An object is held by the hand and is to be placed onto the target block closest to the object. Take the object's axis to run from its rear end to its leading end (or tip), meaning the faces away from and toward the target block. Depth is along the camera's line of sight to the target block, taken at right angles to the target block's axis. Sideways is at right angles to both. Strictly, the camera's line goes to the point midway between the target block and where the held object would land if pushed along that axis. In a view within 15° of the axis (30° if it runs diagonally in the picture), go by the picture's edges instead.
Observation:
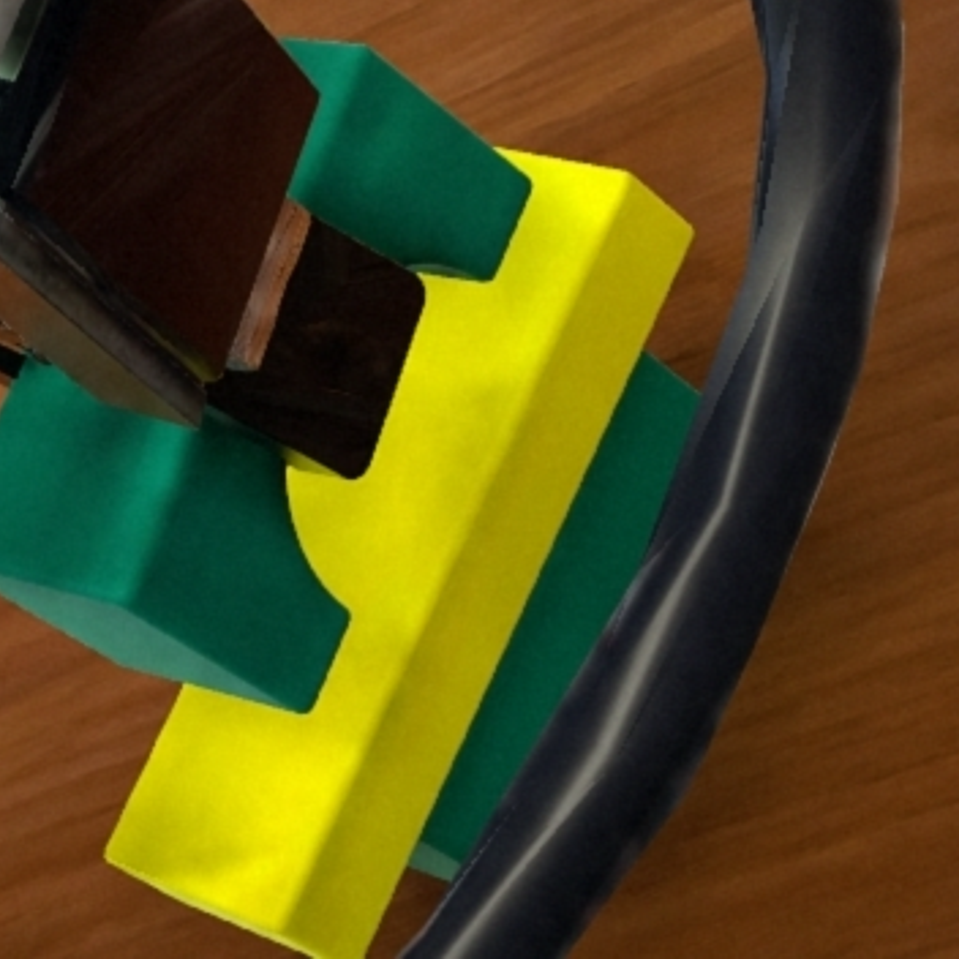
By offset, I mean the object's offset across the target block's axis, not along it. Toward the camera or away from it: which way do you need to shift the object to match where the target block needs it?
Away
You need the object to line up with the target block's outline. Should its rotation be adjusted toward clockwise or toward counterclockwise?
It should be adjusted toward clockwise.
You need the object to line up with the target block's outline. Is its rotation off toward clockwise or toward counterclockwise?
It's off toward counterclockwise.
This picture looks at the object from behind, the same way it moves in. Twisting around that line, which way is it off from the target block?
Counterclockwise.
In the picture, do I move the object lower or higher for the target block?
Move it lower in the picture.
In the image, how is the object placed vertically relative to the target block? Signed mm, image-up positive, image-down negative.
+5.6 mm
